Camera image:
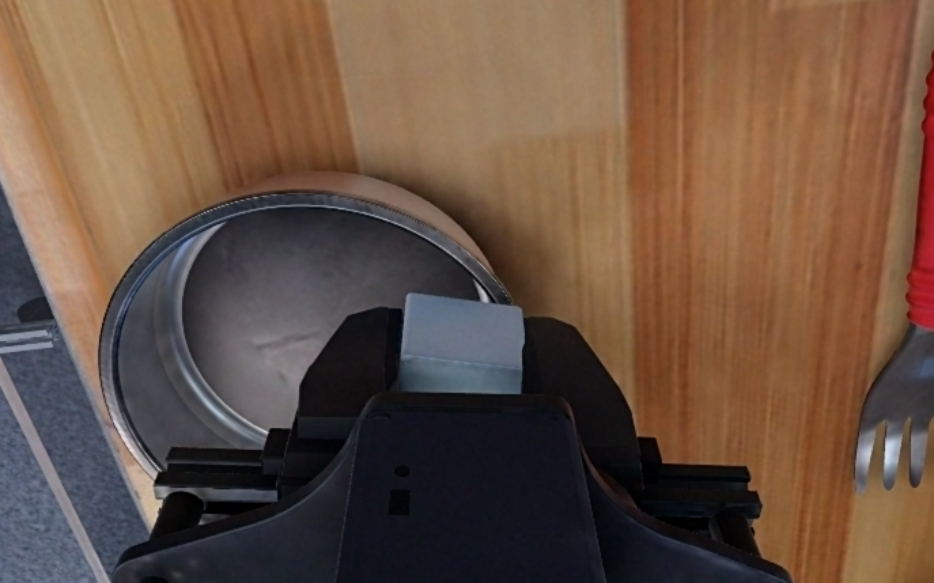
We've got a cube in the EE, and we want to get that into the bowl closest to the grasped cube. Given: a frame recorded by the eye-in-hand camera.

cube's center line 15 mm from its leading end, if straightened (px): (457, 388)
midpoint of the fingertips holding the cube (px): (457, 358)
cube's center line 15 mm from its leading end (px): (456, 390)

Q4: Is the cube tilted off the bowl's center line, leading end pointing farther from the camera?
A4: no

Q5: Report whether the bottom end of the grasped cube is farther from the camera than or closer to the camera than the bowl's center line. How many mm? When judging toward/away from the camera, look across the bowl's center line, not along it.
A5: closer, 18 mm

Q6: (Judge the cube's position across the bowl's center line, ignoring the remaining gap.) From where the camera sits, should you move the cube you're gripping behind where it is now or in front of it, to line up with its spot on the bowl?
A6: Behind
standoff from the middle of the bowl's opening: 2 mm
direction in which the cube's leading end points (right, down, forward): [0.00, -0.56, 0.83]

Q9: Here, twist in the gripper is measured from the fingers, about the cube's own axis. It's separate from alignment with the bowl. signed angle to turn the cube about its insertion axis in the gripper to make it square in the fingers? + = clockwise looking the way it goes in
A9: -5°

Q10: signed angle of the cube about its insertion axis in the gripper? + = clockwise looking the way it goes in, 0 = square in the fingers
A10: +5°
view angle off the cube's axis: 34 degrees
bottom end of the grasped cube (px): (457, 347)
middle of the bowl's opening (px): (320, 395)
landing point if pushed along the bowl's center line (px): (457, 342)

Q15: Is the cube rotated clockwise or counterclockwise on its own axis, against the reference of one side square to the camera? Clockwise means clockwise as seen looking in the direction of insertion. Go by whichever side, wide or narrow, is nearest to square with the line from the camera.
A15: clockwise
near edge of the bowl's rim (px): (332, 211)
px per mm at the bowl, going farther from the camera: 3.7
